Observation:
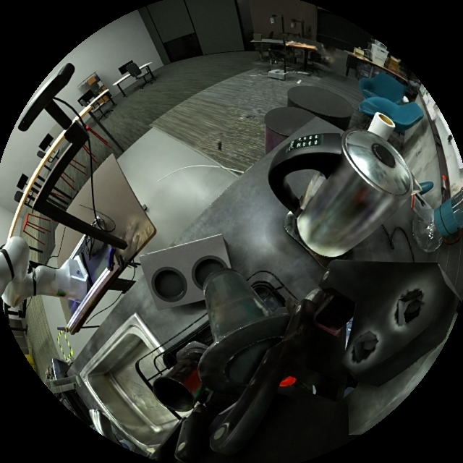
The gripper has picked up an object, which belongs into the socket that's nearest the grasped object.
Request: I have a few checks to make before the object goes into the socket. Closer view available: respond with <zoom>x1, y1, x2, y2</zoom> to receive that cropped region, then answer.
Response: <zoom>150, 240, 320, 410</zoom>
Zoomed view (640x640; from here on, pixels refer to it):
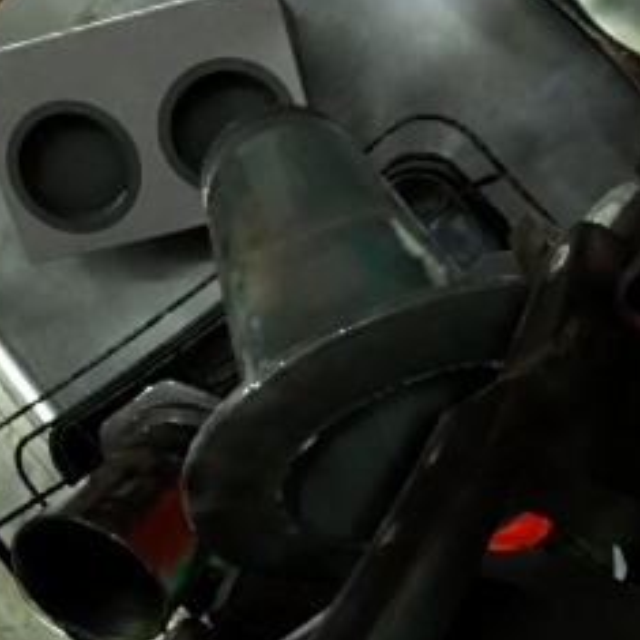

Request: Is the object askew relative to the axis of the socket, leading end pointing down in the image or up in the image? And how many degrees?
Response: up, 7 degrees

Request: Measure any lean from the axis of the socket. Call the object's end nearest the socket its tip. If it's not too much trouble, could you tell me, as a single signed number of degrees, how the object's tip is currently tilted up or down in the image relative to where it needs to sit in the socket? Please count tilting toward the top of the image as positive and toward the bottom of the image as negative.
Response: +7°

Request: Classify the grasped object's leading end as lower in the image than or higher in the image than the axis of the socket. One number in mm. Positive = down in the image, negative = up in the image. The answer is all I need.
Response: -5.0

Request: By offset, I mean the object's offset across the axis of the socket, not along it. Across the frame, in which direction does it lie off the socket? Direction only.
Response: right

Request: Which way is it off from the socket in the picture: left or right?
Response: Right

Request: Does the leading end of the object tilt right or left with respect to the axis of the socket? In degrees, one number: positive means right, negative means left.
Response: -3

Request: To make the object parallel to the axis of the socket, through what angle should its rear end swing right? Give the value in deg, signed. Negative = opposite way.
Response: -3

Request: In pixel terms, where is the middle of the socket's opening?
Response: (228, 128)

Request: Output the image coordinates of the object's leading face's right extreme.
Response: (362, 173)

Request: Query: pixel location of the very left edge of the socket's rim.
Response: (168, 129)

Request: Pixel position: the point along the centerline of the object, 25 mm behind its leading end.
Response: (299, 216)

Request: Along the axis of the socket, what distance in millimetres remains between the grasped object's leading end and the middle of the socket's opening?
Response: Hard to tell from this far: about 68 to 98 mm. A closer look would settle it.

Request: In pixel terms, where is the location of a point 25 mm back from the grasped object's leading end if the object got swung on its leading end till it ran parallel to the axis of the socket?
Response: (294, 208)

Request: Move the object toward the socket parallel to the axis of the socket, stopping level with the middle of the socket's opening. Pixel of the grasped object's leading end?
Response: (257, 117)
